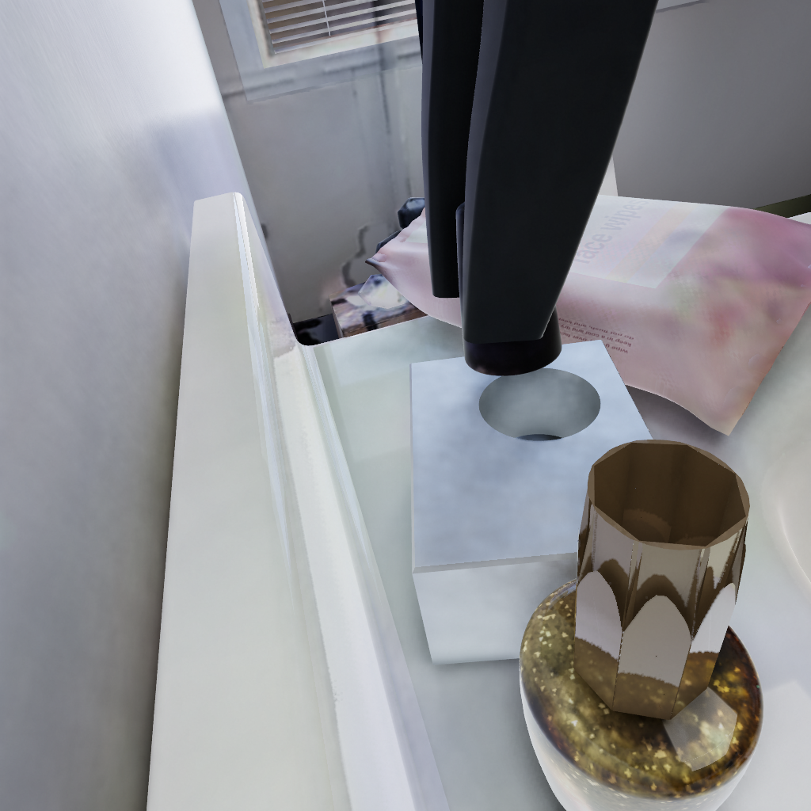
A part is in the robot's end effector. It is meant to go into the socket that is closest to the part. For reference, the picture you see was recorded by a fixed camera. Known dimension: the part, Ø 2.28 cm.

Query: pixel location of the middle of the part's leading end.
[512, 353]
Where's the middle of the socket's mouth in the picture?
[538, 401]
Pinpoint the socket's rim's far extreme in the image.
[536, 367]
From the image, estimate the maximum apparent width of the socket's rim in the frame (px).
122
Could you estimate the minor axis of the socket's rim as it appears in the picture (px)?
73
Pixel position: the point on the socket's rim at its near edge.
[540, 441]
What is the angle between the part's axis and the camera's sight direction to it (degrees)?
63
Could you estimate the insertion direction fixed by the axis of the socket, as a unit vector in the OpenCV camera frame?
[0.15, 0.79, 0.60]
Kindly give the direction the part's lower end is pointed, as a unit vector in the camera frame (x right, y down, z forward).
[0.20, 0.84, 0.50]
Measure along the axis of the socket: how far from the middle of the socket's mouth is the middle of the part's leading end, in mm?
7 mm
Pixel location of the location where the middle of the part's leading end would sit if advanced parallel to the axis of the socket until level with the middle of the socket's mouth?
[513, 378]
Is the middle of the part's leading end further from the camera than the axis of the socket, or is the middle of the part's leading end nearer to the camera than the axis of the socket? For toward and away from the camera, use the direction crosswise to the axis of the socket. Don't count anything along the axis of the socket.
Further
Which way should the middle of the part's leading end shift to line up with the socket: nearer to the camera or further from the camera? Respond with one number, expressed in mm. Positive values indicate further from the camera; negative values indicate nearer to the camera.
-10
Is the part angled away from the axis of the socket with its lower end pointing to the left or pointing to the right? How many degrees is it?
4° right
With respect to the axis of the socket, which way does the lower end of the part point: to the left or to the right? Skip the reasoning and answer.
Right
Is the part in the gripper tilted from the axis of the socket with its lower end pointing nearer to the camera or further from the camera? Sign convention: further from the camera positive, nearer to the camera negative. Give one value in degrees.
-6
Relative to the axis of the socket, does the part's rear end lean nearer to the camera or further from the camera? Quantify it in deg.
6° further
